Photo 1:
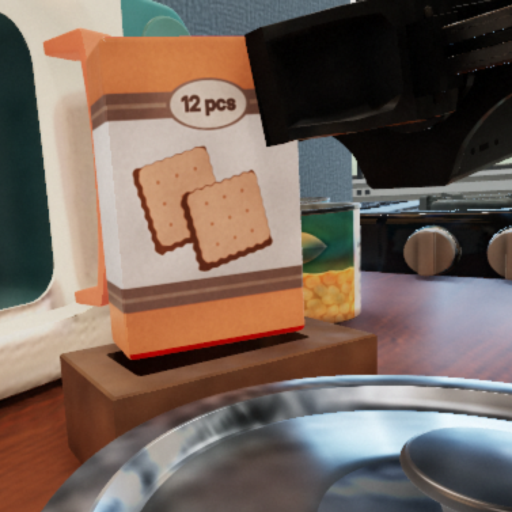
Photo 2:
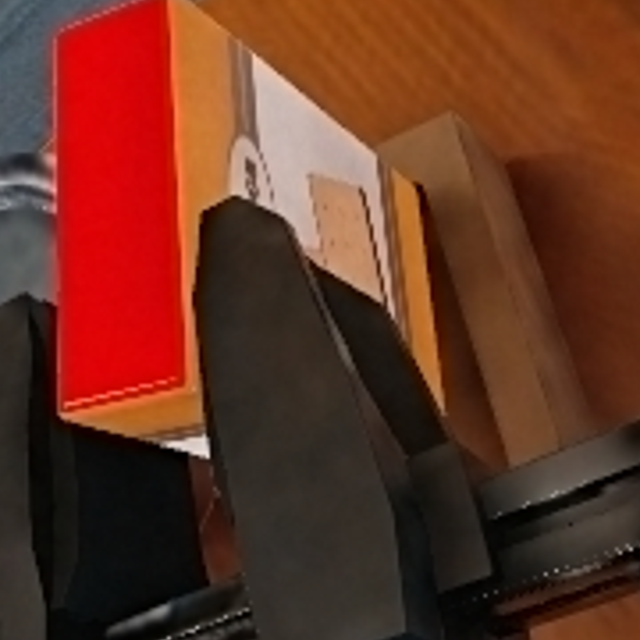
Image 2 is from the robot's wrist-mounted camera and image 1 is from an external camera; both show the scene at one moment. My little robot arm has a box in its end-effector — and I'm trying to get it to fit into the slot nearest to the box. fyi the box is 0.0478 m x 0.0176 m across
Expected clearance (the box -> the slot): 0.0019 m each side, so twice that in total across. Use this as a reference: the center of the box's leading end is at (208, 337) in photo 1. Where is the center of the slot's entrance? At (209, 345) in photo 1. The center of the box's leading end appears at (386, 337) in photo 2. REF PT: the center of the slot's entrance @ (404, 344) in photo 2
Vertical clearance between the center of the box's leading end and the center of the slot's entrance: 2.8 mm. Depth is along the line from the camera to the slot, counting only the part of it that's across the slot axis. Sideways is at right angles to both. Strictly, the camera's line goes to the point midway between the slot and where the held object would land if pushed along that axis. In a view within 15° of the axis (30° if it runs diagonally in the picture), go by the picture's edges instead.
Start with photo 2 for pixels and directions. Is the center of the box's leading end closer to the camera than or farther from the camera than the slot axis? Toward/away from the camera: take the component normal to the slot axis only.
farther
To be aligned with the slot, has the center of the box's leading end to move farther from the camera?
no
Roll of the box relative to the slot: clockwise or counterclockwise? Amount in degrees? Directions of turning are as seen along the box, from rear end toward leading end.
clockwise, 9°
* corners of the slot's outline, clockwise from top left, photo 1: (104, 354), (261, 321), (311, 336), (138, 377)
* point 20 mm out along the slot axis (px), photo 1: (205, 271)
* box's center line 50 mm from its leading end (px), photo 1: (194, 142)
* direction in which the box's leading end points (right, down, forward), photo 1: [0.08, 0.98, 0.16]
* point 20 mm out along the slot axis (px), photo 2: (352, 317)
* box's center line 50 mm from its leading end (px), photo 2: (223, 251)
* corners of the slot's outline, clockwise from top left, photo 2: (310, 229), (421, 179), (514, 479), (387, 521)
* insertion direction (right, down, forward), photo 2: [0.48, 0.26, 0.84]
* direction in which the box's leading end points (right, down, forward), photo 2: [0.49, 0.27, 0.83]
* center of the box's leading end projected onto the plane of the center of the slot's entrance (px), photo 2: (393, 341)
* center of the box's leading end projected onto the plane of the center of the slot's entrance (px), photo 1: (208, 347)
